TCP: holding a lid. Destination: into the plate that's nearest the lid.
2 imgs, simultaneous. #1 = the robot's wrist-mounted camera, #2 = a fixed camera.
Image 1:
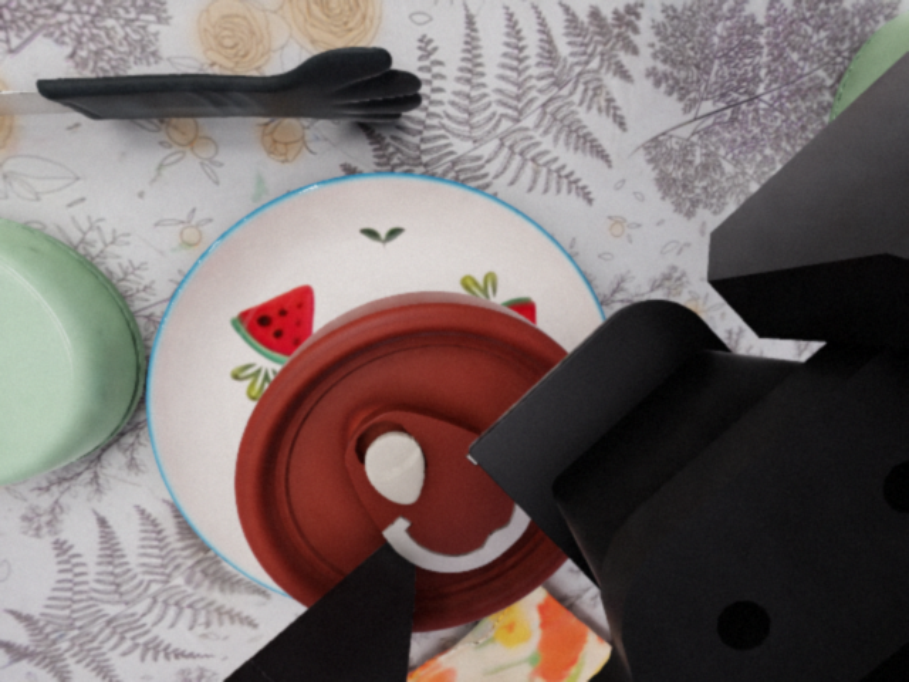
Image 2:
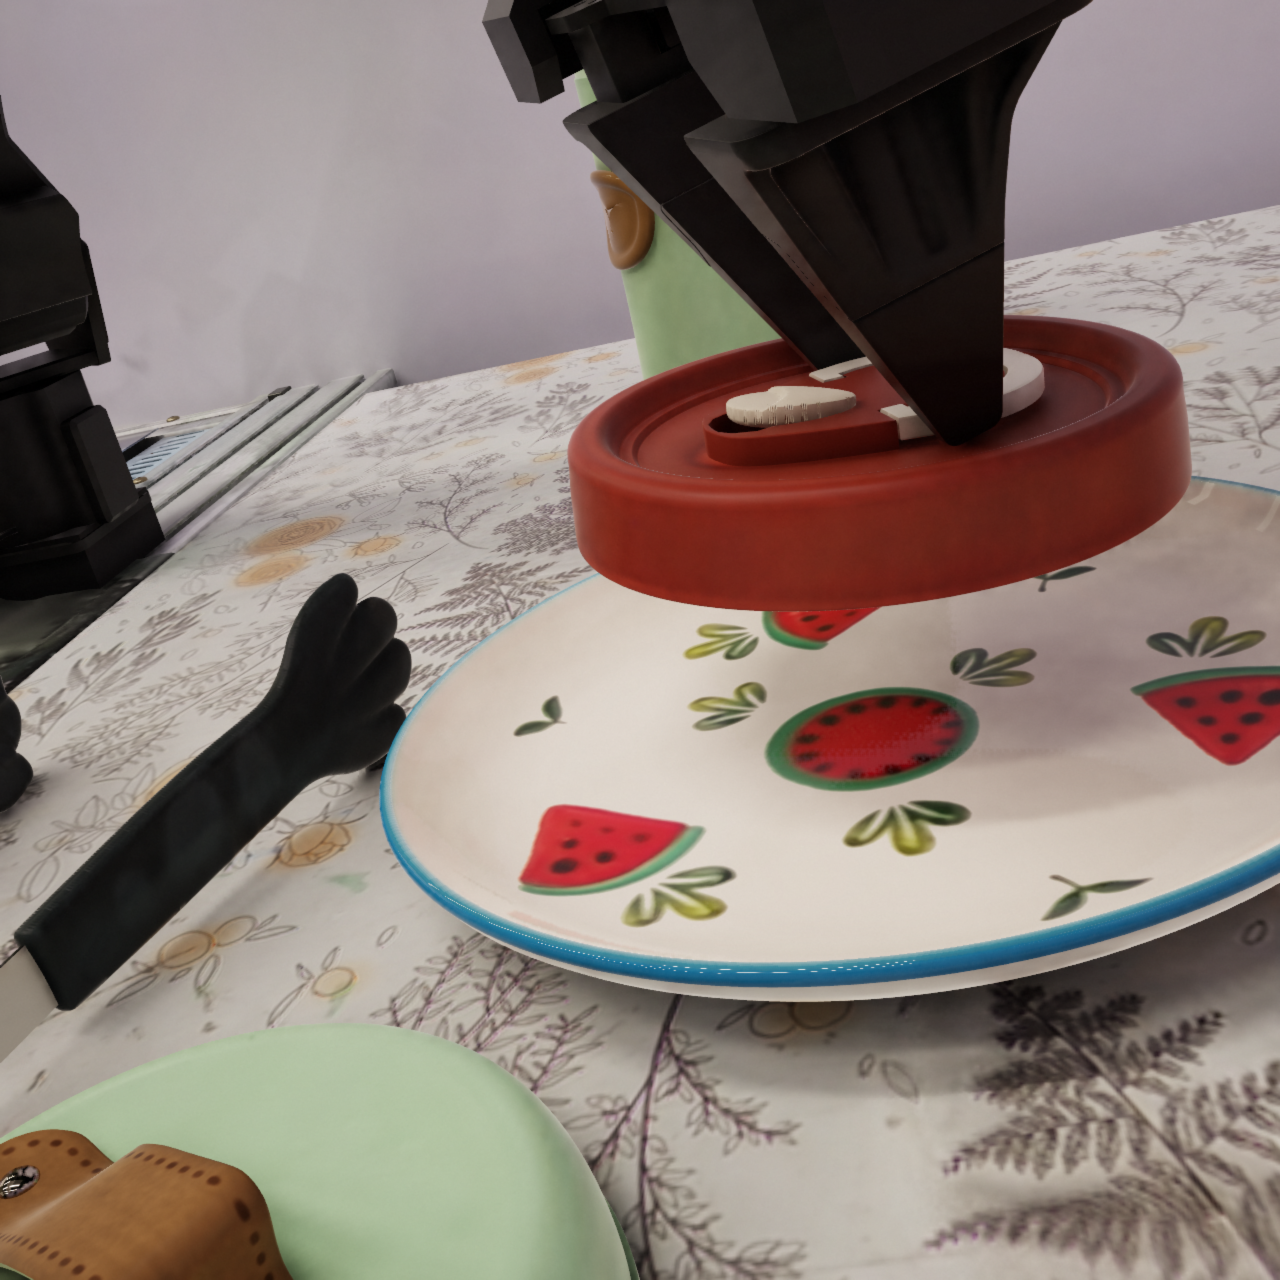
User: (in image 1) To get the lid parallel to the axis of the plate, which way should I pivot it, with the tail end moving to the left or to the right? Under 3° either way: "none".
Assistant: none

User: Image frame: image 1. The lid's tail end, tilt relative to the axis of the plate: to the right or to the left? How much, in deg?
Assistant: 0.6° right

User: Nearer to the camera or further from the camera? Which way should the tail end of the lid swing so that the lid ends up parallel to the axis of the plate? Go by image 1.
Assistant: nearer

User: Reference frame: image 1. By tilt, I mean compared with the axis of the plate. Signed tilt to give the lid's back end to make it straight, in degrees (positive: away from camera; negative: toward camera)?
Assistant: -3.7°

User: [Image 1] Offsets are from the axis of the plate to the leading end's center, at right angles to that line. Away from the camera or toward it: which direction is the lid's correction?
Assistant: Toward the camera.
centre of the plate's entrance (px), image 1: (405, 420)
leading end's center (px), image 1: (432, 454)
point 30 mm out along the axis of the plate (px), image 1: (406, 454)
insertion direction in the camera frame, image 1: [-0.14, -0.18, 0.97]
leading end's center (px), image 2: (871, 488)
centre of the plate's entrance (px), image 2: (879, 649)
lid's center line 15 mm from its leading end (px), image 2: (863, 415)
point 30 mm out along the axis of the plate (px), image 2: (853, 509)
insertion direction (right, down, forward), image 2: [0.23, 0.90, 0.38]
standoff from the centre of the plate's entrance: 30.6 mm
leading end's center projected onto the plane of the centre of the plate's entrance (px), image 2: (896, 629)
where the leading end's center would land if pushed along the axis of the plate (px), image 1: (427, 419)

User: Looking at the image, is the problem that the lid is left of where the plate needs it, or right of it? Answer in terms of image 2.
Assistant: It's right of it.
